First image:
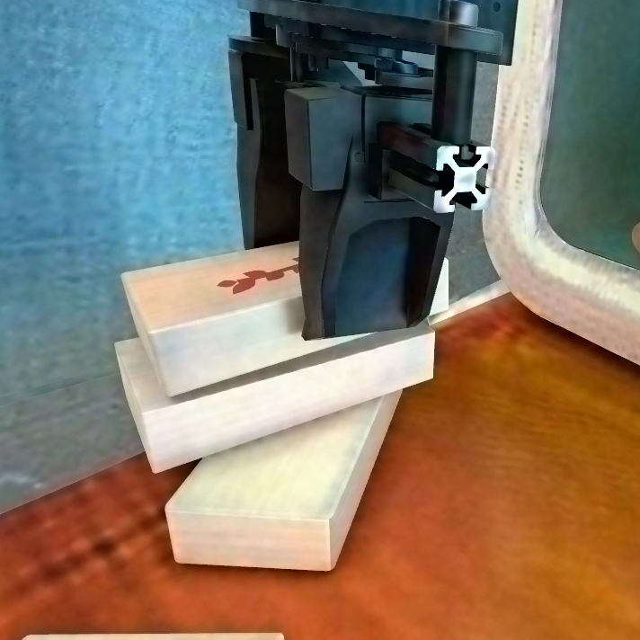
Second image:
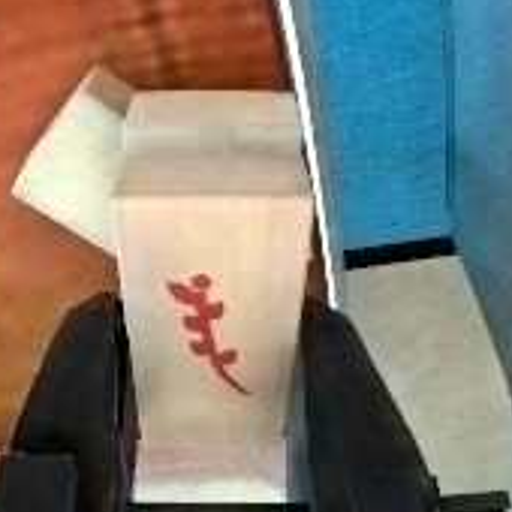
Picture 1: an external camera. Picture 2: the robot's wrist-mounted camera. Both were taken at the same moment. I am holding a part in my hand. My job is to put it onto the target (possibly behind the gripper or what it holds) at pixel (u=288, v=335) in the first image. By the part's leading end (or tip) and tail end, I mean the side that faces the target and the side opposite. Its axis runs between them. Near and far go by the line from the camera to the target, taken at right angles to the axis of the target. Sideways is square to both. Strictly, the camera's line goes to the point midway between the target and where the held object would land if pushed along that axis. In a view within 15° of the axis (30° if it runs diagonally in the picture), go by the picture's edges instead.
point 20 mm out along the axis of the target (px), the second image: (210, 348)
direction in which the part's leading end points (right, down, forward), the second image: [0.02, -0.67, 0.74]
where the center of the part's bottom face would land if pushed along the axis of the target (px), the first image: (306, 331)
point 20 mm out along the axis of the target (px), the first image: (284, 257)
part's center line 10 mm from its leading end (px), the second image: (212, 331)
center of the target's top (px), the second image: (213, 269)
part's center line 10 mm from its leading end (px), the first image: (300, 282)
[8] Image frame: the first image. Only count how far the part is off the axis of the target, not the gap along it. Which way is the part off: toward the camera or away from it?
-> Away from the camera, 1.2 mm.
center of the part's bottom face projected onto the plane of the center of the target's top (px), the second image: (213, 284)
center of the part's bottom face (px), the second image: (212, 295)
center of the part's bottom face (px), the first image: (305, 320)
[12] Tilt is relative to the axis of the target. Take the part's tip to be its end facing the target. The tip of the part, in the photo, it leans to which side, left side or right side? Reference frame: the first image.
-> right
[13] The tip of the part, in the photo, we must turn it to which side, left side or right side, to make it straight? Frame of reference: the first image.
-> left
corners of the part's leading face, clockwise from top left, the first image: (136, 331), (395, 269), (450, 310), (166, 399)
